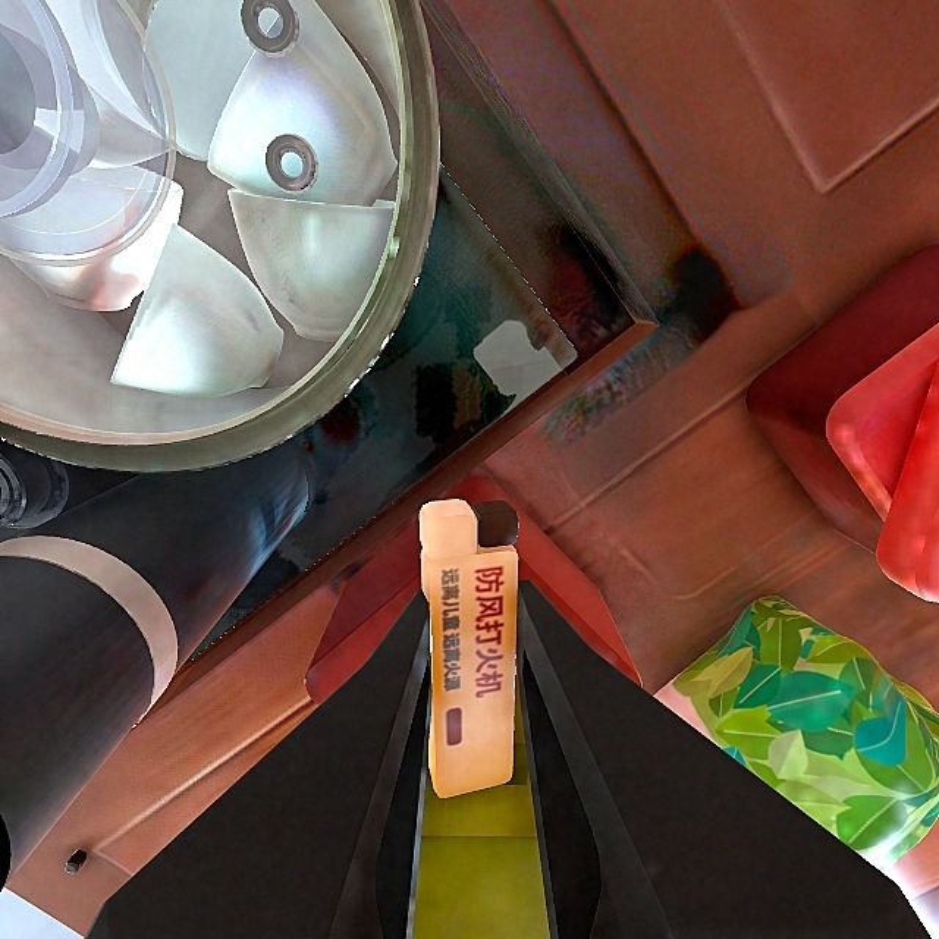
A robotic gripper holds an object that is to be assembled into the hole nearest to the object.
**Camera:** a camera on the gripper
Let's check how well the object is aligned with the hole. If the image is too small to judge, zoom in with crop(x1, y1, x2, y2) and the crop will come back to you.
crop(280, 539, 680, 939)
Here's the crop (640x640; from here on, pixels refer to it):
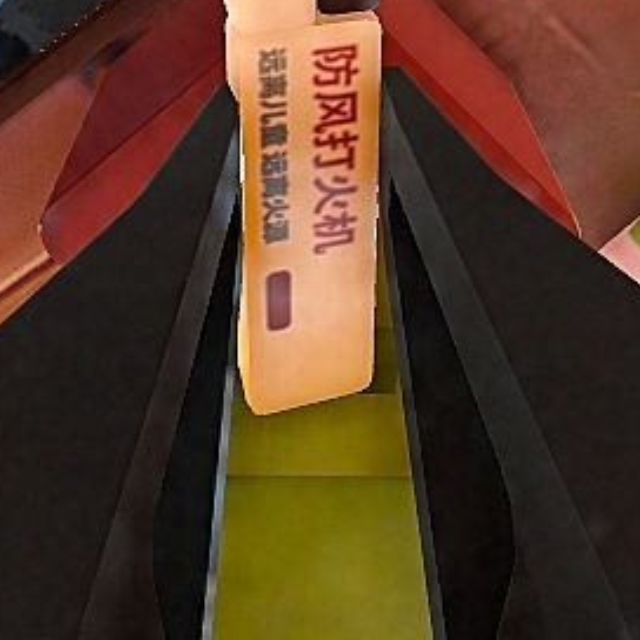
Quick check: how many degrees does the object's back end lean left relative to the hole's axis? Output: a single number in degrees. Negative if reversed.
+1
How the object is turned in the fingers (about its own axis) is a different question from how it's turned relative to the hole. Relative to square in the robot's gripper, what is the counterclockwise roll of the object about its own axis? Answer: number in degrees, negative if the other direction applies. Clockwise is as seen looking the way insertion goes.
+14
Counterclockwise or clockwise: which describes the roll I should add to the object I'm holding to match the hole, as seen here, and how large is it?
Clockwise, 15°.
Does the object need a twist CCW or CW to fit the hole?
It needs a 15° twist CW.
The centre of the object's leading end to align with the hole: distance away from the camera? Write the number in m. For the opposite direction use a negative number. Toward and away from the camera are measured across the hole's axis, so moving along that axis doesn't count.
+0.0052
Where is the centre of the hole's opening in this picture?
(338, 358)
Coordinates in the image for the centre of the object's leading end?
(305, 380)
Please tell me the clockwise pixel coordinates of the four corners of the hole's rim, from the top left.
(269, 326), (402, 327), (412, 394), (267, 393)
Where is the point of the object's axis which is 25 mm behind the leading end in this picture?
(304, 248)
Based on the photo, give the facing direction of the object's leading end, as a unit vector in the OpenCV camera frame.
[0.01, 0.95, 0.30]
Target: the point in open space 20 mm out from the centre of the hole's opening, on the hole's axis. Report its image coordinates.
(341, 258)
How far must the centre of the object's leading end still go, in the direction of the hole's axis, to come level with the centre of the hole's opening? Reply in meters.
0.0012 m
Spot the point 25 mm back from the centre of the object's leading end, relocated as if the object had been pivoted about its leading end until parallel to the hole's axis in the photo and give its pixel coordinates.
(307, 249)
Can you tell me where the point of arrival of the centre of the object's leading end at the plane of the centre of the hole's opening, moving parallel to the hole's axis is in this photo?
(305, 386)
